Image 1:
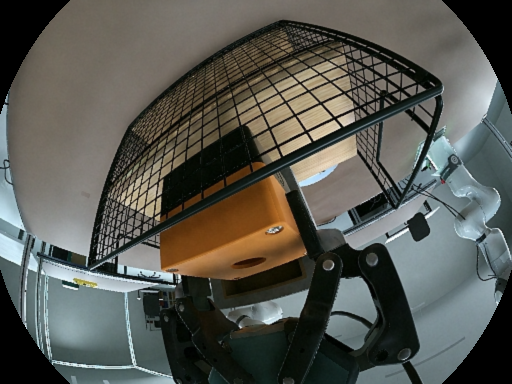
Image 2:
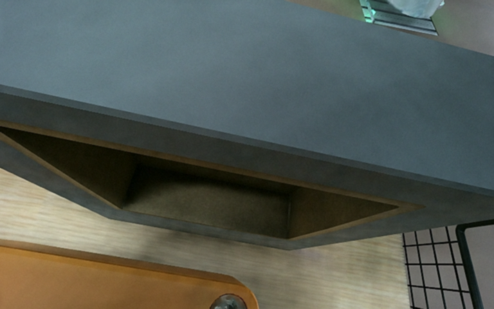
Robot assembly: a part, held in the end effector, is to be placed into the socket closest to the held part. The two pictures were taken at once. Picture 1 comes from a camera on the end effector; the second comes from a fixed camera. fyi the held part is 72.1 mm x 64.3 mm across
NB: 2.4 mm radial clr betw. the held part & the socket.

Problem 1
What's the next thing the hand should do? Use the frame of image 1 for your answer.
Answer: Move the part 20.1 mm down in the image and 9.4 mm away from the camera. Then guide it straight in.
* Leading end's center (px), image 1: (262,231)
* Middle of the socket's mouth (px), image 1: (253,252)
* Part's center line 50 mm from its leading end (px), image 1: (227,211)
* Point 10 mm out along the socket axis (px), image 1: (247,250)
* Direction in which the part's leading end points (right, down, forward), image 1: [0.45, 0.42, 0.79]
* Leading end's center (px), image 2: (129,258)
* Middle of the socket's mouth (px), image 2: (207,208)
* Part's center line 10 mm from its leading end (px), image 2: (117,296)
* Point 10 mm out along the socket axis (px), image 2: (200,241)
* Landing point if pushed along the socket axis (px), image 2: (148,202)
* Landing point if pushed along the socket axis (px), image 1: (270,236)
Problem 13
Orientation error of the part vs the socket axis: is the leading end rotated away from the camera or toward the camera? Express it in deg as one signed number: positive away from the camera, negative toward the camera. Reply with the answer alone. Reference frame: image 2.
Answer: 0
